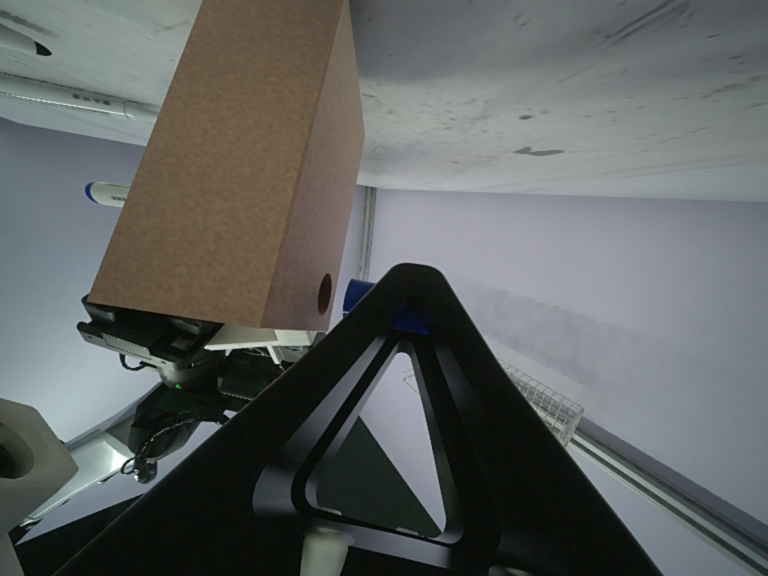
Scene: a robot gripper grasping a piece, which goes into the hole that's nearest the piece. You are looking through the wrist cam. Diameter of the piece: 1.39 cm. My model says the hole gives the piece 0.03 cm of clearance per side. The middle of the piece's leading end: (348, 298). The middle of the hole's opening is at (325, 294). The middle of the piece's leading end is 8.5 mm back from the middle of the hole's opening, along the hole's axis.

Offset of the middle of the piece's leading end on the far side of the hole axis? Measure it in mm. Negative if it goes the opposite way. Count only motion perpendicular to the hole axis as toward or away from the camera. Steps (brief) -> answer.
Leading end at (348, 298), hole at (325, 294)
Gap along the axis ≈ 8.5 mm
Pushed straight in, it lands at (323, 295)
Its miss has a component of 1.6 px toward the camera
Scale that way ≈ 0.86 px/mm
Offset = 1.6 / 0.86 = 1.9 mm
=> -1.9
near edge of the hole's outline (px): (318, 293)
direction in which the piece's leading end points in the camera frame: [-0.98, -0.19, 0.06]
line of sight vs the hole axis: 74°
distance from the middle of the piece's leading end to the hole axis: 1.9 mm
